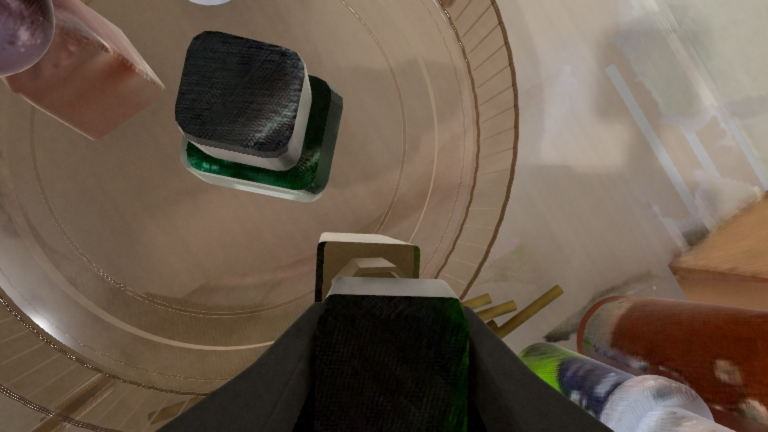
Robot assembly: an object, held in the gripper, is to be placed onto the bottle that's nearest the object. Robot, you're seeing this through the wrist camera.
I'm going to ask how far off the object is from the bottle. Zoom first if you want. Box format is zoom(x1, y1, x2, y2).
zoom(290, 162, 560, 432)
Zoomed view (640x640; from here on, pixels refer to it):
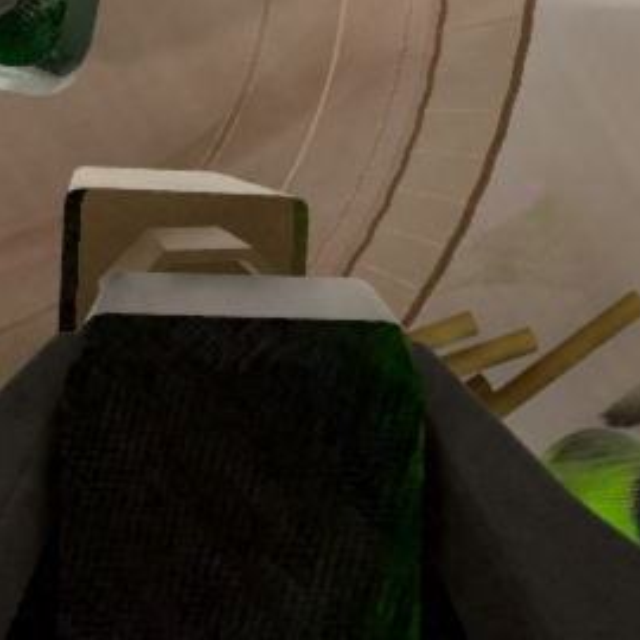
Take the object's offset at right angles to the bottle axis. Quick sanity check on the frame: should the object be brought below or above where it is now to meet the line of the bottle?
Above
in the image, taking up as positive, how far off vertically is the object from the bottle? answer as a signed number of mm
-6.9 mm
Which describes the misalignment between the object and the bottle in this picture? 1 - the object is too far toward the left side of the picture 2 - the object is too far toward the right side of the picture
2
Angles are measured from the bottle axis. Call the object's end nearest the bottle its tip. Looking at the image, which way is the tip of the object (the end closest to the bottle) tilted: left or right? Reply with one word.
right
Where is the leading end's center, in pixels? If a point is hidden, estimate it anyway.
(235, 428)
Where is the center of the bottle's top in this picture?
(212, 354)
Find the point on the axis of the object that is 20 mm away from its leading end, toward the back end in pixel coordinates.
(238, 484)
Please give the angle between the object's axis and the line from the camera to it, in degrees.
13
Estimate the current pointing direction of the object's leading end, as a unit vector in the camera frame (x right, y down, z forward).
[0.00, 0.01, 1.00]
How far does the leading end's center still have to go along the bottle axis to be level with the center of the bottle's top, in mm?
Hard to tell from nearly end-on: roughly 0 to 8 mm. A look from the side would help.
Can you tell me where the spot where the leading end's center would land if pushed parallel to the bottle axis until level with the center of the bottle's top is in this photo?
(230, 420)
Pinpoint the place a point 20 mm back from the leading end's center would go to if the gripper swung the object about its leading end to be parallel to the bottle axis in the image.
(267, 484)
